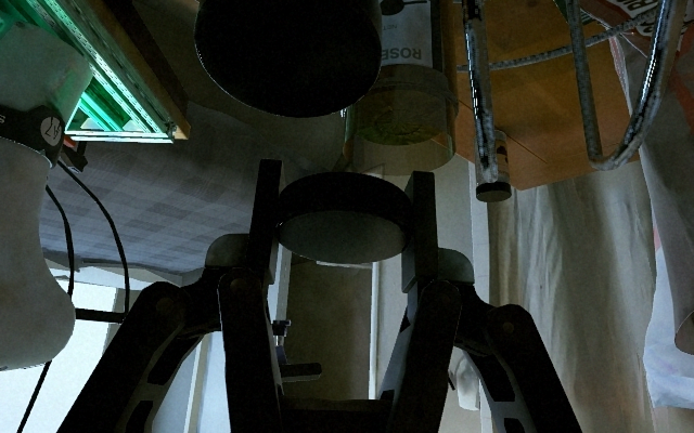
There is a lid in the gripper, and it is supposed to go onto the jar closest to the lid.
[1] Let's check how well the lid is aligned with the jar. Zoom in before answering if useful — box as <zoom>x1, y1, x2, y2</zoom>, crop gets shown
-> <zoom>180, 0, 510, 330</zoom>
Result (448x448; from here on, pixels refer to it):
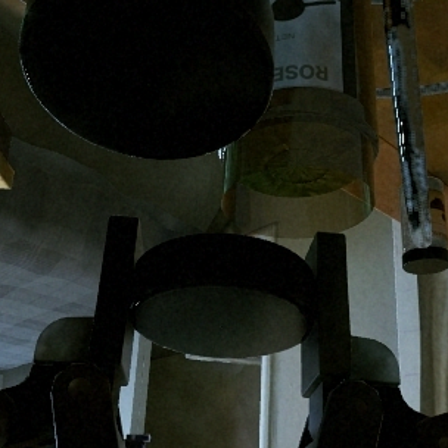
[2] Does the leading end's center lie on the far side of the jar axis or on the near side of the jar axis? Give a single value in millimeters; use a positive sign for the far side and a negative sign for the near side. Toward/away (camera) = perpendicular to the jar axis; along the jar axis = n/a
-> -1.0
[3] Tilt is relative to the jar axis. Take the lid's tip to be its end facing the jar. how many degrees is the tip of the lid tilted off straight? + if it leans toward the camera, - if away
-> -8.4°
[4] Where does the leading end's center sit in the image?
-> (223, 281)
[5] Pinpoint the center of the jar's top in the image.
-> (296, 164)
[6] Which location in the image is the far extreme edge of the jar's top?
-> (292, 198)
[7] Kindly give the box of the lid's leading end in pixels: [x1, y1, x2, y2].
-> [133, 232, 314, 318]
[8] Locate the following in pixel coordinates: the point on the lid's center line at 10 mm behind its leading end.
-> (221, 317)
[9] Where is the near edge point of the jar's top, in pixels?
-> (302, 122)
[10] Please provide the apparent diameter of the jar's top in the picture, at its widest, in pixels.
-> 140 px
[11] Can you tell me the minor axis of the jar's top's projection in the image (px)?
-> 75 px
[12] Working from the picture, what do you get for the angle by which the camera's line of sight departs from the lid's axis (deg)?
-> 61.7°
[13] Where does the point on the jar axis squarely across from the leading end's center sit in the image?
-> (296, 284)
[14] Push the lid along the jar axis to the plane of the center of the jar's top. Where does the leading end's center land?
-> (229, 161)
